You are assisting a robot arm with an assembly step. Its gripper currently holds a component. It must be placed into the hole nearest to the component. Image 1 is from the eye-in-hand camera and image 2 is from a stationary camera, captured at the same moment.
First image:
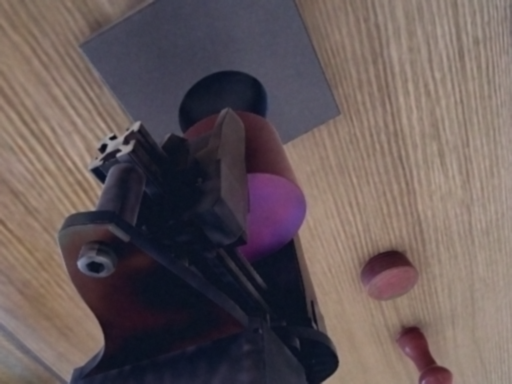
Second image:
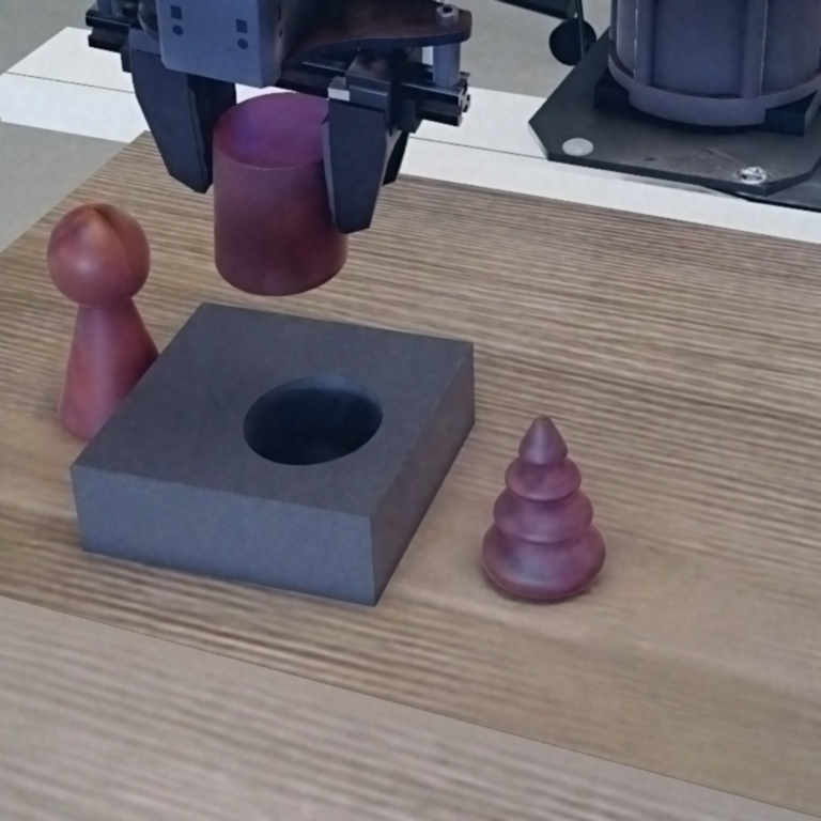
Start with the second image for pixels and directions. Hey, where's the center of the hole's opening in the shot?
(313, 418)

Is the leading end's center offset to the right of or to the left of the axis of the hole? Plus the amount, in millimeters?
Left, 5 mm

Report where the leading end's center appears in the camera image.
(281, 255)

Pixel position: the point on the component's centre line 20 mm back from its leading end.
(282, 192)

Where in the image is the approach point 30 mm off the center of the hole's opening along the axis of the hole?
(306, 330)

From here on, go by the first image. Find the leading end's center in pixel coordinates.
(226, 155)

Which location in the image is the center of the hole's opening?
(224, 112)

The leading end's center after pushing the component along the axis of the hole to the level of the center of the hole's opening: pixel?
(215, 107)

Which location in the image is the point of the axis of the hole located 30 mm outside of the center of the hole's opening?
(230, 135)

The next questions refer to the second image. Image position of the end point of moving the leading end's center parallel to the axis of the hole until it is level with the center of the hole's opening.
(295, 421)

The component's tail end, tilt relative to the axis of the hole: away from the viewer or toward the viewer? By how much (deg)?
Toward, 3°

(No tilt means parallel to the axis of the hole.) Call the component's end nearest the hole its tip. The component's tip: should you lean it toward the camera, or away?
toward

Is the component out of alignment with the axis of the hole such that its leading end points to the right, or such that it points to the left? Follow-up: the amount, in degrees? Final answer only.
Left, 5°

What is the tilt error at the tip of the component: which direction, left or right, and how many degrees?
Left, 5°

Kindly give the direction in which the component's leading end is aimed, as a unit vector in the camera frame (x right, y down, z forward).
[-0.05, 0.79, 0.60]

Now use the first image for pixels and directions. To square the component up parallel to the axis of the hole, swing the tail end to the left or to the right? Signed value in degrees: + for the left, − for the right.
0
